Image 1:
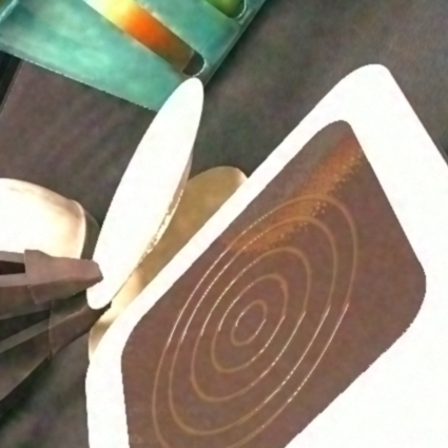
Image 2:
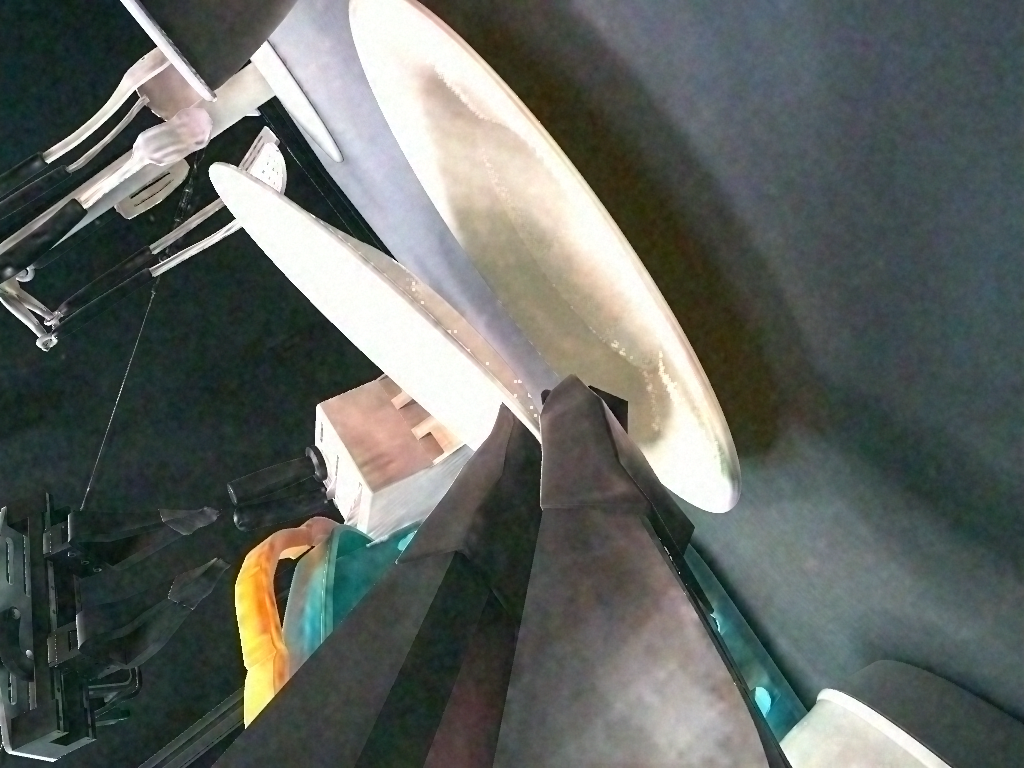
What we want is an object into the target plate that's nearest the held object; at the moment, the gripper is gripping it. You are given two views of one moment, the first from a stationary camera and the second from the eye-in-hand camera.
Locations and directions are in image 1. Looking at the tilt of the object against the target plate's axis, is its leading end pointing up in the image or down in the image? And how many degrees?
10 degrees up

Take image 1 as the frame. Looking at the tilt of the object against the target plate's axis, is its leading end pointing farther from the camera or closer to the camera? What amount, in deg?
9 degrees closer
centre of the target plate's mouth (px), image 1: (165, 271)
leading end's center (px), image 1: (163, 201)
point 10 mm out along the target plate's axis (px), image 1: (145, 258)
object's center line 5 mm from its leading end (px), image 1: (151, 196)
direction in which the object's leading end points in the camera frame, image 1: [0.91, 0.42, 0.09]
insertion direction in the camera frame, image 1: [0.80, 0.55, 0.24]
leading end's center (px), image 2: (441, 332)
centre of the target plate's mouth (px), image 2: (528, 278)
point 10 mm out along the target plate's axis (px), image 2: (481, 313)
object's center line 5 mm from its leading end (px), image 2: (424, 351)
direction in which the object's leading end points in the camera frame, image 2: [0.65, -0.73, 0.19]
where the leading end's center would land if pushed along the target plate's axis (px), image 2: (507, 283)
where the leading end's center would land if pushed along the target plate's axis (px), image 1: (195, 224)

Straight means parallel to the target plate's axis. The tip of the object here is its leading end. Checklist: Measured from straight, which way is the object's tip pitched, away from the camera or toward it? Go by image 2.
The tip is pitched 8° away from the camera.

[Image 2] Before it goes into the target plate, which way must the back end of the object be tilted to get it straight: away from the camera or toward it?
The back end must be tilted 8° away from the camera.

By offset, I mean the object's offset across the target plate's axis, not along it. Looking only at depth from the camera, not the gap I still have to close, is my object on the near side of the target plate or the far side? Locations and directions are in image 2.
It's on the far side.

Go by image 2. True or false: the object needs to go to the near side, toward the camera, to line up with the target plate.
True
